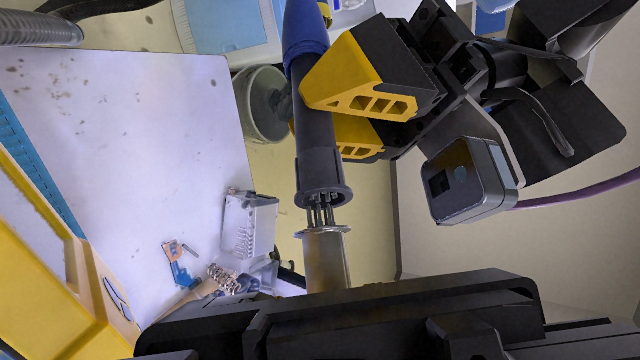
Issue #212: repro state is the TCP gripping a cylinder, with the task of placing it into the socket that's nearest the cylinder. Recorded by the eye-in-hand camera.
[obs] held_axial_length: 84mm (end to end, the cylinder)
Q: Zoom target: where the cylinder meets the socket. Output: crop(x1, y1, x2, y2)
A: crop(250, 160, 390, 300)
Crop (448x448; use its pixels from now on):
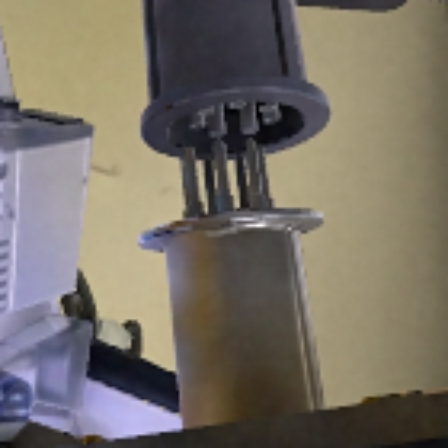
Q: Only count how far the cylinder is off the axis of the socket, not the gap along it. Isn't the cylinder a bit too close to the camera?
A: No
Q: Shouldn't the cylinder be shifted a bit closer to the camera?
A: Yes
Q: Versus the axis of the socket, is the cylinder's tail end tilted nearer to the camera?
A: No
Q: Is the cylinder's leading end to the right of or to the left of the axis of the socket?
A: Left
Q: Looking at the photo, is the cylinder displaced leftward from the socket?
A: Yes
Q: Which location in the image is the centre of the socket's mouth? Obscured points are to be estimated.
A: (236, 128)
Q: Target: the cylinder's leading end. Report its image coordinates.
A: (220, 148)
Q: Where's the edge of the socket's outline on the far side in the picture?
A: (238, 151)
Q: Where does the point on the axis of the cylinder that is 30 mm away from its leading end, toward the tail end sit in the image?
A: (244, 344)
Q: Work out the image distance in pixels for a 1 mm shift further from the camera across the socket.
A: 2.3
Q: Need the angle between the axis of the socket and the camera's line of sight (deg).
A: 69°
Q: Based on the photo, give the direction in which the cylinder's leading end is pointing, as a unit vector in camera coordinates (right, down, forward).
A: [-0.12, -0.94, 0.33]
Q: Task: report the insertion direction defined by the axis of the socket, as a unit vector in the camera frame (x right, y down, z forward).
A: [-0.10, -0.90, 0.43]
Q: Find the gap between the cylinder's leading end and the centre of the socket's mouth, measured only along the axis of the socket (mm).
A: 1.7 mm
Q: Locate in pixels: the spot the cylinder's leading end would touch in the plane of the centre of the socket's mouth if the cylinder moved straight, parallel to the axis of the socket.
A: (219, 138)
